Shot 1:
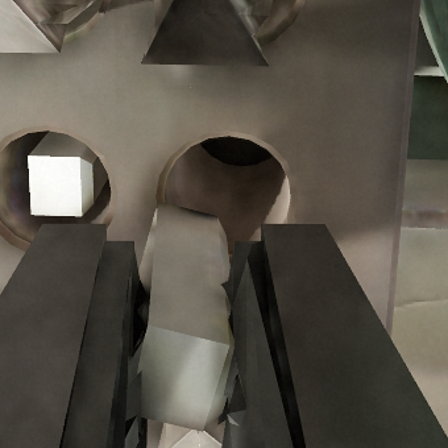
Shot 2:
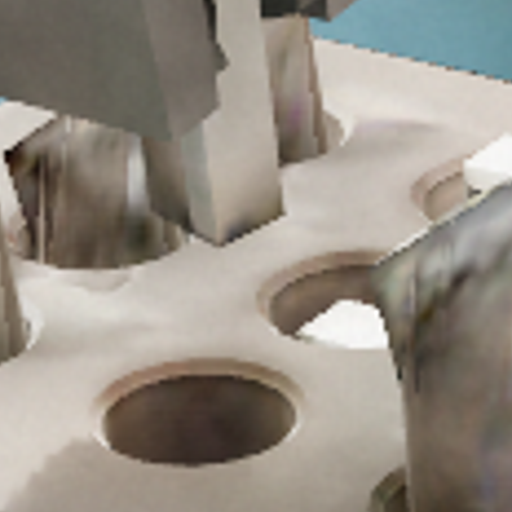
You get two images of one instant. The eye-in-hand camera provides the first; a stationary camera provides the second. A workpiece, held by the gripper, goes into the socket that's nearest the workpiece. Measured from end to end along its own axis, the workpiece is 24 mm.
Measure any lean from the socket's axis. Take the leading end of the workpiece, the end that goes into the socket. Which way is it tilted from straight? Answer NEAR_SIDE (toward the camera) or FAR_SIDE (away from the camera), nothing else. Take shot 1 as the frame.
FAR_SIDE
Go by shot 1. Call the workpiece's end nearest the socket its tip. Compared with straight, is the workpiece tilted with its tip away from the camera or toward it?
It's tilted with its tip away from the camera.
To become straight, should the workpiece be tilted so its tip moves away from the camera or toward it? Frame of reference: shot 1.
It should be tilted so its tip moves toward the camera.
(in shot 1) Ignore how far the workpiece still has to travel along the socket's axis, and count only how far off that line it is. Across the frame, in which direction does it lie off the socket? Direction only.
left
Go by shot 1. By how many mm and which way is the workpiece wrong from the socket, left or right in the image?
2.8 mm left
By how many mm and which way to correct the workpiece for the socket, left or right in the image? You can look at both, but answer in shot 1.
2.8 mm right
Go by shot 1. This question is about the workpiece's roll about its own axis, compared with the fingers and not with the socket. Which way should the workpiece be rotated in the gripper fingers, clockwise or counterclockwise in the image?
Counterclockwise
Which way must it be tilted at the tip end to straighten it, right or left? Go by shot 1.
right
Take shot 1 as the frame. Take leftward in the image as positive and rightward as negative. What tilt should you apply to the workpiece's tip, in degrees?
-5°
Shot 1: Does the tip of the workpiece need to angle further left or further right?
Further right
